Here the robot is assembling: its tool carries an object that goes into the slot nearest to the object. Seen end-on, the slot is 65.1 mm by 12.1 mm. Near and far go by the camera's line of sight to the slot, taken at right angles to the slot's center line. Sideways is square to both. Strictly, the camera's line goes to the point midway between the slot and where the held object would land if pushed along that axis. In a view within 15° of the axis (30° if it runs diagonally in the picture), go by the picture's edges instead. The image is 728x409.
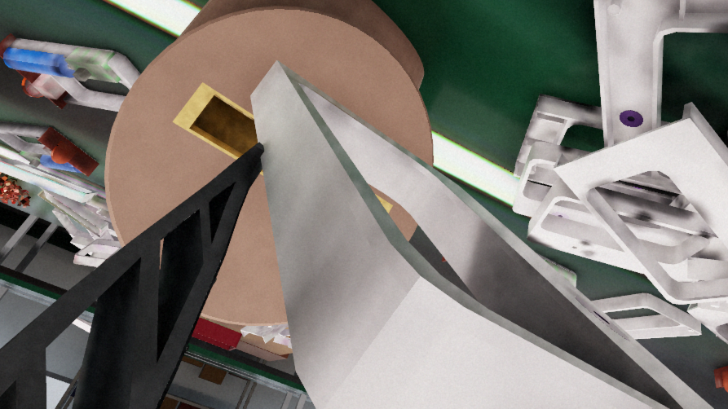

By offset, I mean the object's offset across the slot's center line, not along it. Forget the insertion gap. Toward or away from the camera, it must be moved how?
Toward the camera
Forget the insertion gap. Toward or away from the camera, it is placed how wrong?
Too far away from the camera
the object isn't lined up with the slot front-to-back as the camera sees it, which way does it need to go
forward, toward the camera
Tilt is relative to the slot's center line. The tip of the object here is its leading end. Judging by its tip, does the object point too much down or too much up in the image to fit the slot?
up
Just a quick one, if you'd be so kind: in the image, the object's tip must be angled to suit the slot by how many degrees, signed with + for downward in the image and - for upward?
+12°
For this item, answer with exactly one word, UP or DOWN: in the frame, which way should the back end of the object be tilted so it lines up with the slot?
UP
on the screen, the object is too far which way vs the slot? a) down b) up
b
